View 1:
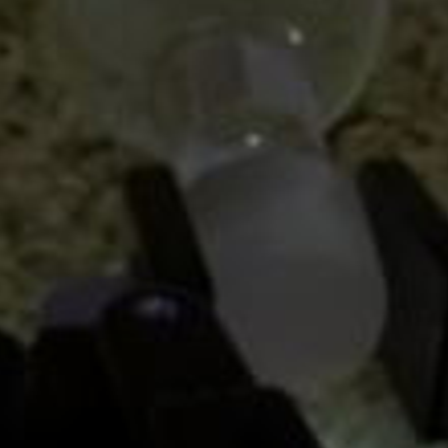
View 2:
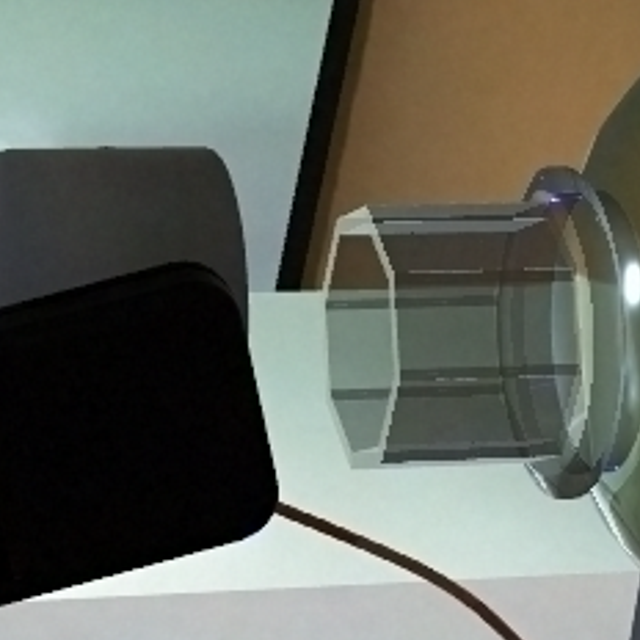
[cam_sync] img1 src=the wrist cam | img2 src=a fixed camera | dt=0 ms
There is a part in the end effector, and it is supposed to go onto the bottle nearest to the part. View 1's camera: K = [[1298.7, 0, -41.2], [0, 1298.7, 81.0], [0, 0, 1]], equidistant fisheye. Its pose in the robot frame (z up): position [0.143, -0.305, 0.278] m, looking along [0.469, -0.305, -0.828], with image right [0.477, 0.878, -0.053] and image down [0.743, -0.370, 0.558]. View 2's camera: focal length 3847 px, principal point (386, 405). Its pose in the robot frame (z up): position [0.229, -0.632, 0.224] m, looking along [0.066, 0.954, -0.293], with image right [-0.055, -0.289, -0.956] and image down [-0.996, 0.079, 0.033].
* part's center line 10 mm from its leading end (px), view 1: (274, 283)
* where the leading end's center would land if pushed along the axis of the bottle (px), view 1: (251, 173)
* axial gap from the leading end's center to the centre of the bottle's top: 1.29 cm
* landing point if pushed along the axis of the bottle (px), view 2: (358, 314)

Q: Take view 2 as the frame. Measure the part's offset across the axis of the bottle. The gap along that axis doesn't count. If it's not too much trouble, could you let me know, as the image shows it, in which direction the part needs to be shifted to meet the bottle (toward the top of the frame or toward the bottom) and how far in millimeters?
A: Toward the bottom of the frame, 2.0 mm

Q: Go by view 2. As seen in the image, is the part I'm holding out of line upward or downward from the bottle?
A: upward
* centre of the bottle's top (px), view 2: (358, 338)

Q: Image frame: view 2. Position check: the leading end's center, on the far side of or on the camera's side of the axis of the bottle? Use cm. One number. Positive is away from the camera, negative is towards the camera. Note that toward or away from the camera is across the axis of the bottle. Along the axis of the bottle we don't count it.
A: -0.04
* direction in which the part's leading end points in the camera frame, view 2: [0.96, -0.01, 0.28]
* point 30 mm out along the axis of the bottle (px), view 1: (280, 309)

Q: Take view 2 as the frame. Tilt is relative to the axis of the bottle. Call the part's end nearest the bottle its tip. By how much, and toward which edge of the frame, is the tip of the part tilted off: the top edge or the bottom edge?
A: 1.6° toward the bottom edge
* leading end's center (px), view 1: (263, 232)
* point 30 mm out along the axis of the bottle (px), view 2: (1, 349)
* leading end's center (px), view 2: (207, 318)
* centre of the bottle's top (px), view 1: (250, 162)
